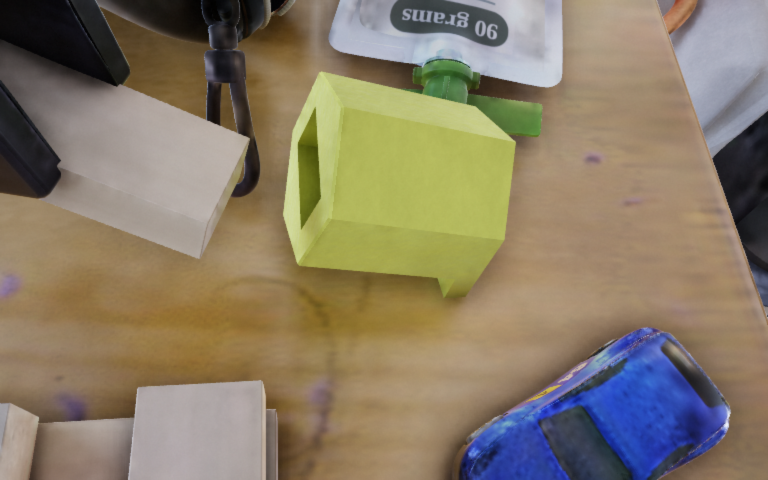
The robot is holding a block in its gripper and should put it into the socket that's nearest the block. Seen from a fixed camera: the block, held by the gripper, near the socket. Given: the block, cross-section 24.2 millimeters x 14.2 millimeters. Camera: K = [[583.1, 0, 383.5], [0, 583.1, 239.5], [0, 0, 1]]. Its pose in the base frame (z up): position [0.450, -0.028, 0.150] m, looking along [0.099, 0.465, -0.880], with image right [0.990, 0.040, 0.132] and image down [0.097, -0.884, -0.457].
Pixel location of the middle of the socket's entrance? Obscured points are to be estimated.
(308, 168)
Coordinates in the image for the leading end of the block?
(225, 198)
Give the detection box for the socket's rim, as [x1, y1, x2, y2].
[297, 105, 321, 230]
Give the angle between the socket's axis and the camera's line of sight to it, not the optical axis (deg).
75°
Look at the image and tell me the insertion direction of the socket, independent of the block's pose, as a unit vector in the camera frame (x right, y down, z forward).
[0.91, 0.10, 0.40]
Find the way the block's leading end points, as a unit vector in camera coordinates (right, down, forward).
[0.91, 0.37, 0.18]
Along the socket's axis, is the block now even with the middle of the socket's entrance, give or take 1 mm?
No
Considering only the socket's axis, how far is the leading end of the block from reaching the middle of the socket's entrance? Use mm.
18.6 mm
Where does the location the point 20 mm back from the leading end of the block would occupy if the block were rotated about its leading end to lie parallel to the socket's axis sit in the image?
(122, 185)
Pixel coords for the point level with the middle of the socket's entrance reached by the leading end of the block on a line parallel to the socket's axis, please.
(310, 209)
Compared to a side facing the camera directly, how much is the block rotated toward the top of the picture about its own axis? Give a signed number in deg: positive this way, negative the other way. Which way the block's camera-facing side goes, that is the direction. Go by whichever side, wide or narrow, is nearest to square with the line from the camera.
35
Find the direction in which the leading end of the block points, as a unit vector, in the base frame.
[0.96, -0.21, -0.20]
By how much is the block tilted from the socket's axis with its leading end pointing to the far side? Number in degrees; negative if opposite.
-14
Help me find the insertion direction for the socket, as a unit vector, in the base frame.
[0.95, 0.13, -0.28]
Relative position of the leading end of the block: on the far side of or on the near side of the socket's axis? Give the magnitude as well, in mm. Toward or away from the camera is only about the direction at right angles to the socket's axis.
Near side, 6.2 mm
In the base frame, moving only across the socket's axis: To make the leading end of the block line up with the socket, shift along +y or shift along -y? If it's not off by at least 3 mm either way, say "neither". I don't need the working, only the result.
+y
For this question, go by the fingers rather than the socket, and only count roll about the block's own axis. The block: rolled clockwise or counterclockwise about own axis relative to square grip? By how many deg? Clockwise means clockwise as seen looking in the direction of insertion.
Counterclockwise, 4°
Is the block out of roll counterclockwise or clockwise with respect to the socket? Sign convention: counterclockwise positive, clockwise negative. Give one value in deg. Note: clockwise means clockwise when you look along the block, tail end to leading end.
3
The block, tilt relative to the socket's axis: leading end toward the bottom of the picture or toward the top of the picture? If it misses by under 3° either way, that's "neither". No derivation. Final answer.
Down
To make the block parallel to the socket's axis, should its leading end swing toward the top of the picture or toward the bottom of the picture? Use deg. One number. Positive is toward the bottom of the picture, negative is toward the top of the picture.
-14
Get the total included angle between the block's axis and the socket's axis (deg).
20°
